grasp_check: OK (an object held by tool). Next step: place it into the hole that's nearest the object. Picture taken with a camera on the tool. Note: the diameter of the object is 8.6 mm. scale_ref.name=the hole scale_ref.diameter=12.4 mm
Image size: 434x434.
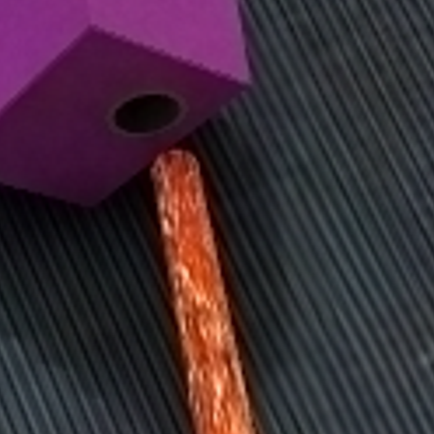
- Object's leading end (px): (174, 168)
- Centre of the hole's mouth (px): (146, 114)
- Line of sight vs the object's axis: 32°
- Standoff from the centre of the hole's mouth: 8.9 mm
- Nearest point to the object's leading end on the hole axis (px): (153, 157)
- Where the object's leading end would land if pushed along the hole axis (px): (167, 126)
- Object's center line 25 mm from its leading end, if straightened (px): (193, 291)
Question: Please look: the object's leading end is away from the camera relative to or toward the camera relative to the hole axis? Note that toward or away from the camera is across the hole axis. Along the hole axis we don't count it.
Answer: Away
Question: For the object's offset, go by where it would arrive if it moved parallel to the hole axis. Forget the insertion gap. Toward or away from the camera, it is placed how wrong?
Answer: Too far away from the camera
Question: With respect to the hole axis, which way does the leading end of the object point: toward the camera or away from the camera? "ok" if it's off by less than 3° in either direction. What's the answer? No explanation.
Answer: Away
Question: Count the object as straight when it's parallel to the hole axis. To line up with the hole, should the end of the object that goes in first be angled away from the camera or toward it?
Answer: toward
